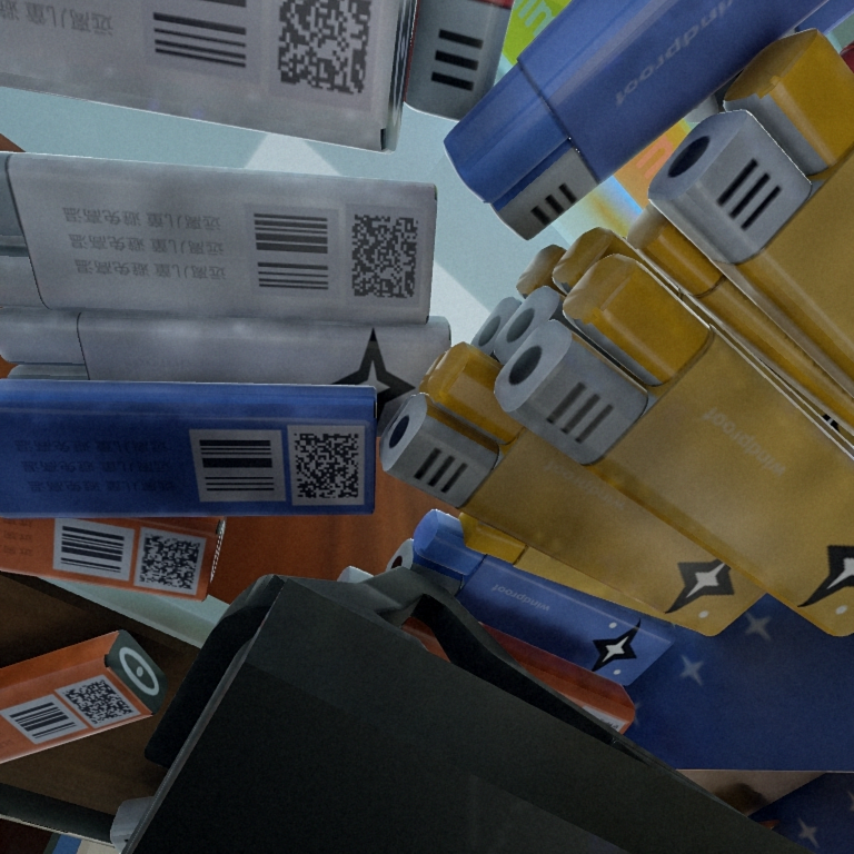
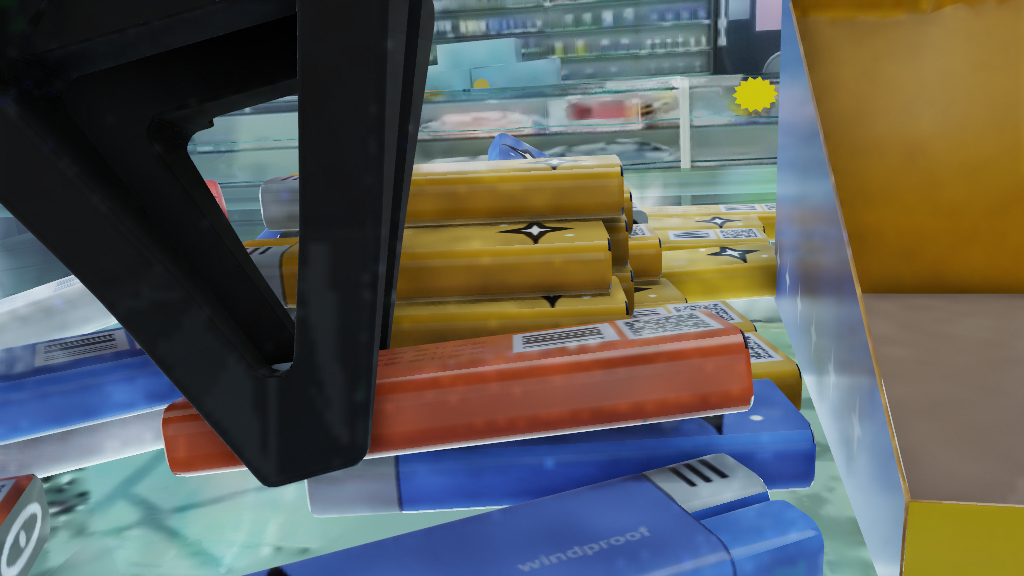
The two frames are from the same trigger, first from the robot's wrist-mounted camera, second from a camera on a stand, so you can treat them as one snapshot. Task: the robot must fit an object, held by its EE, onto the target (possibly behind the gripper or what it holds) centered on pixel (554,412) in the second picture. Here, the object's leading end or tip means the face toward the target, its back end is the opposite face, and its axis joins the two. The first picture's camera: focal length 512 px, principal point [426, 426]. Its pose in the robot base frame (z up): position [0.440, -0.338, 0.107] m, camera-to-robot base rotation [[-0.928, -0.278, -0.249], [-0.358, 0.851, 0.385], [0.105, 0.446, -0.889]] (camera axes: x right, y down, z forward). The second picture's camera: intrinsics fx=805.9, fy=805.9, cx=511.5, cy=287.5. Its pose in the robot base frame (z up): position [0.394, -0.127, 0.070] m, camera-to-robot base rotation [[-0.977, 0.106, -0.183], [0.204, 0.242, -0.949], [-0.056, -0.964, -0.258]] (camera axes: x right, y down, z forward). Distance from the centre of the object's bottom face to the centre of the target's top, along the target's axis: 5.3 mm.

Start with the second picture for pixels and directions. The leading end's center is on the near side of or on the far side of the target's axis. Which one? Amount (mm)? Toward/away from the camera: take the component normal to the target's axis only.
Near side, 15.8 mm
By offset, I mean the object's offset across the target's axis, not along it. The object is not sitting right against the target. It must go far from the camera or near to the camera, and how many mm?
Far from the camera, by 15.8 mm.
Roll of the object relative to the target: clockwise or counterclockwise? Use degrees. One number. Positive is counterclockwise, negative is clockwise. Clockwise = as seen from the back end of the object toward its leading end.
0
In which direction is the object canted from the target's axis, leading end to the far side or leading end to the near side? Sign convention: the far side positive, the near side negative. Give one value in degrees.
-9
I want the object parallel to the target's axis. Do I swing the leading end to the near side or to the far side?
Far side
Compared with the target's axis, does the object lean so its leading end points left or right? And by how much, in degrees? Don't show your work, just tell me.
Right, 4 degrees
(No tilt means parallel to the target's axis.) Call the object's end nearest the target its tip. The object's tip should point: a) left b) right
a
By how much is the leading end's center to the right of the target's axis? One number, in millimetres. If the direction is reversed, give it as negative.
-14.7
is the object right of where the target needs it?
no
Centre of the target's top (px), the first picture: [543, 620]
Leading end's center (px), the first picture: [468, 659]
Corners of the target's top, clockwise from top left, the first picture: [435, 530], [681, 639], [626, 690], [384, 599]
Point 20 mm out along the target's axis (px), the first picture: [570, 688]
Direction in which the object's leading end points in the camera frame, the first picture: [-0.12, -0.29, 0.95]
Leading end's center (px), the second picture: [464, 427]
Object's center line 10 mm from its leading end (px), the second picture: [455, 363]
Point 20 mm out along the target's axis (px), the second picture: [549, 301]
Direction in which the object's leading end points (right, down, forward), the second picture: [0.13, 0.99, 0.11]
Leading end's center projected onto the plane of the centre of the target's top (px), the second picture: [466, 459]
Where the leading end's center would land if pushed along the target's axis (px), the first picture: [465, 642]
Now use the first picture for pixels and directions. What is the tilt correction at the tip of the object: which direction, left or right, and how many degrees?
Right, 4°
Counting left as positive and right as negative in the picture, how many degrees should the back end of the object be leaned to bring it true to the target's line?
4°
